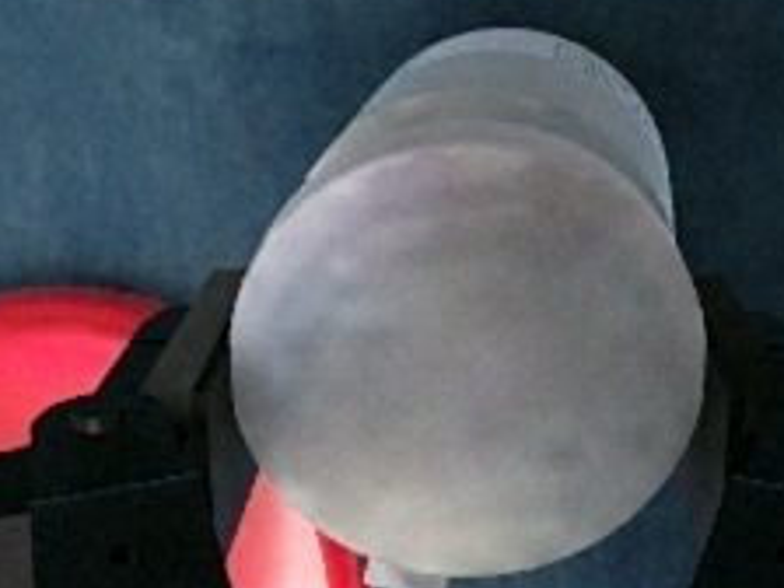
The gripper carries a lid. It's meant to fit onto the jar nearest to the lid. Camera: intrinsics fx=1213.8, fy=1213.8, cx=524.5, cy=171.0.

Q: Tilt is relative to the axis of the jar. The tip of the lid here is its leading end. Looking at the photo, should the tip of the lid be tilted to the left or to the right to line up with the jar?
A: To the right.
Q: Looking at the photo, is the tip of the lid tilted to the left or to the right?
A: To the left.
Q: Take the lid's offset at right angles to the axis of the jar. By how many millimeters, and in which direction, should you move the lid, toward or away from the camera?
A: 3.6 mm toward the camera
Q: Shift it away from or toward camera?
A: Toward
